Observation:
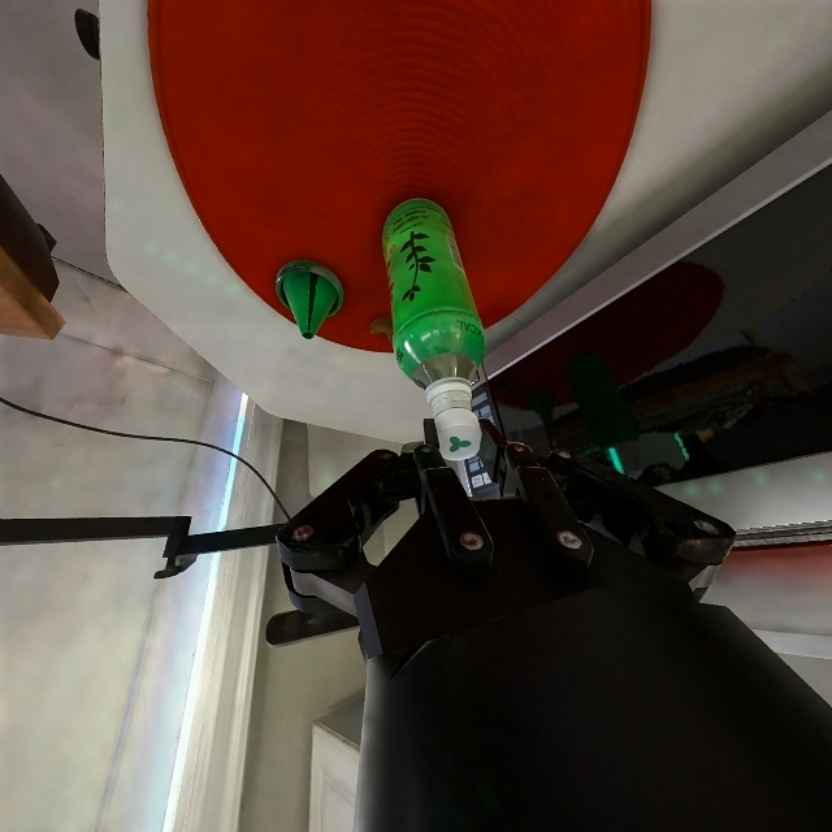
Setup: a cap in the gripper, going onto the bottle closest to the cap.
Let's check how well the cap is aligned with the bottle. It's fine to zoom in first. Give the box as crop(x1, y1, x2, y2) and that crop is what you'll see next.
crop(370, 370, 500, 500)
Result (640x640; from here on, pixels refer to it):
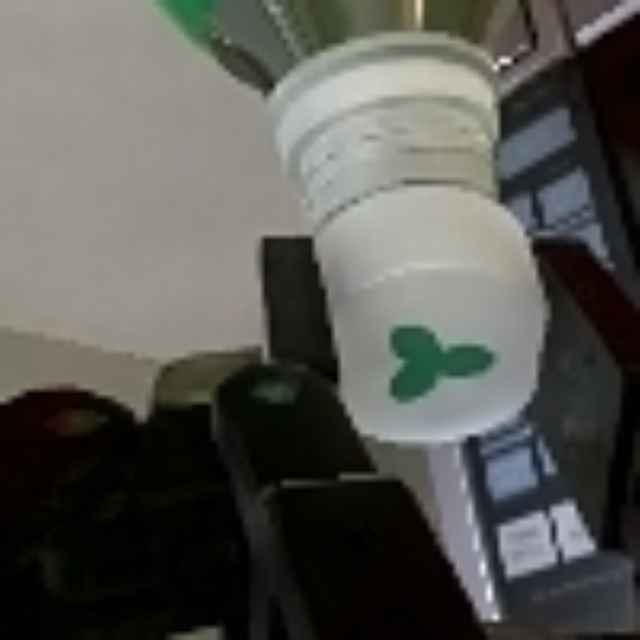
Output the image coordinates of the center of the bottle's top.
[406, 225]
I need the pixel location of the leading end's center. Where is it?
[415, 275]
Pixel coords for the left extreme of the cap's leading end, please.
[300, 298]
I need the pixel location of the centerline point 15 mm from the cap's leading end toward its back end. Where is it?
[432, 355]
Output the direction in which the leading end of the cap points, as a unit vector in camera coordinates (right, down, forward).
[-0.02, -0.61, 0.79]
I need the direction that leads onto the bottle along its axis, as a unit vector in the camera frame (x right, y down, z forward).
[-0.12, -0.89, 0.44]
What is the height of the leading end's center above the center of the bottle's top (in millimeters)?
8 mm
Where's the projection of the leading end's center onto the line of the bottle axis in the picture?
[417, 280]
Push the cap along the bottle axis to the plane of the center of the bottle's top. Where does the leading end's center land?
[404, 219]
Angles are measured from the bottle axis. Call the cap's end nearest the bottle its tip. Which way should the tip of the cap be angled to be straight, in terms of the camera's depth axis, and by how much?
Toward the camera, 27°
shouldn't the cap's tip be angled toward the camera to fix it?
yes
